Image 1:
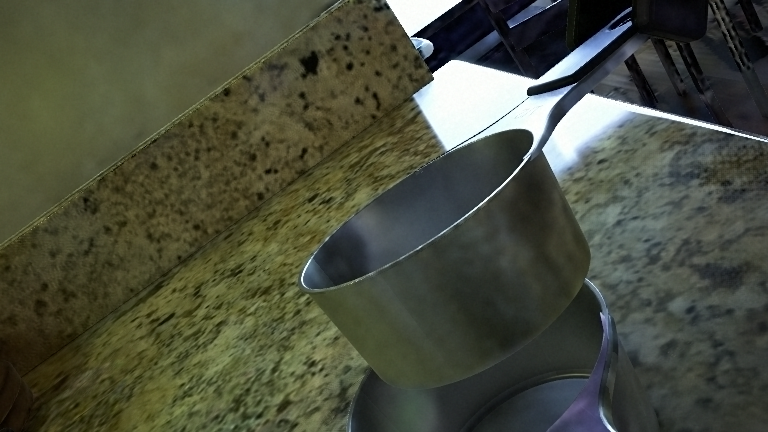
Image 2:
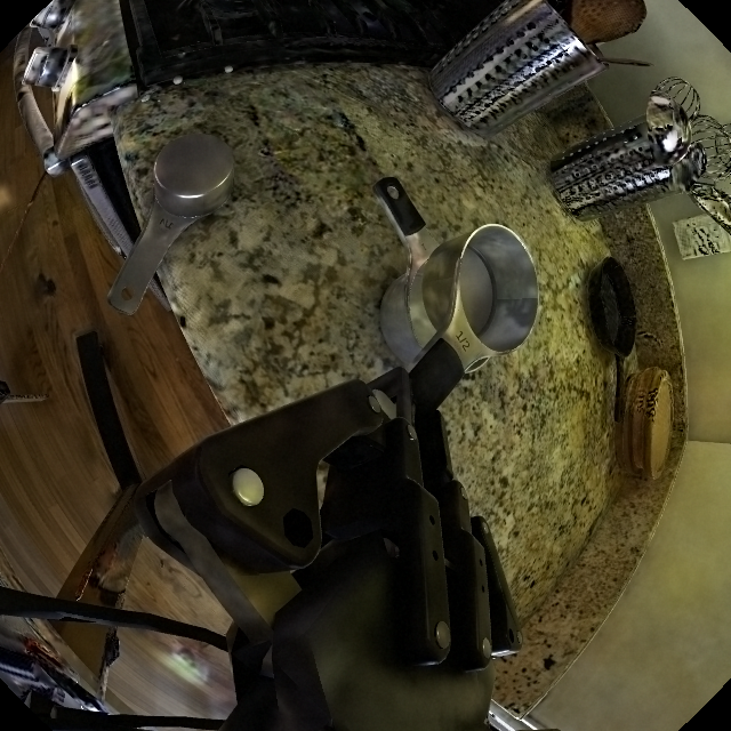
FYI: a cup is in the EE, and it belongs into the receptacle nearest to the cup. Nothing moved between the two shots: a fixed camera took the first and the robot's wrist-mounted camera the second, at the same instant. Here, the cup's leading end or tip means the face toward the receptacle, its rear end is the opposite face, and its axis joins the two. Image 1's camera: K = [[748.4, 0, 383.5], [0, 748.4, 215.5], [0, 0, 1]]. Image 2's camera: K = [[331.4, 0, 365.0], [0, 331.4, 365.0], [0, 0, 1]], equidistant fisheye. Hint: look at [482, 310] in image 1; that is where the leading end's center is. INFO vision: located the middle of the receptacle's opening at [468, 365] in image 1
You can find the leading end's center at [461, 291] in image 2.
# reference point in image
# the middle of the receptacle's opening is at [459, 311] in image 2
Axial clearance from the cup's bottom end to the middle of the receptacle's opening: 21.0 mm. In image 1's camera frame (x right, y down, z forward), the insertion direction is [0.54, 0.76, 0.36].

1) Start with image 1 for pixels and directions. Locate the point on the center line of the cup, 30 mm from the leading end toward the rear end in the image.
[423, 219]
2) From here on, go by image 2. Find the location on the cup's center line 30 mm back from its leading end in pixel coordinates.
[498, 288]
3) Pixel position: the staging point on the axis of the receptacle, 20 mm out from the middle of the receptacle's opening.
[479, 306]
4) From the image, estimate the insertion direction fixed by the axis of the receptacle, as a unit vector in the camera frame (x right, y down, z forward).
[-0.44, 0.02, 0.90]
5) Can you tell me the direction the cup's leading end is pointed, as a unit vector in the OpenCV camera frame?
[-0.47, -0.11, 0.88]
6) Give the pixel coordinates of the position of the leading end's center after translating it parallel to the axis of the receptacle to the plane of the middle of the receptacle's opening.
[440, 298]
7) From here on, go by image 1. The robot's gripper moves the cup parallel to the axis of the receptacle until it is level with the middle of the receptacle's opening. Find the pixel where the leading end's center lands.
[520, 364]
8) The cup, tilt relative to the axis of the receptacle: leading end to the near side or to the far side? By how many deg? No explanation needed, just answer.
Near side, 8°
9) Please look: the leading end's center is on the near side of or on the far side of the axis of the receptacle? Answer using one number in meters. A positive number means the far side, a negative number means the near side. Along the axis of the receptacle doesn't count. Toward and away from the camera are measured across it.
-0.0140
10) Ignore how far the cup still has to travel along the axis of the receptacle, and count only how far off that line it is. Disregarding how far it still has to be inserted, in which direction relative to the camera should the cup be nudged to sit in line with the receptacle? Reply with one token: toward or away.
away
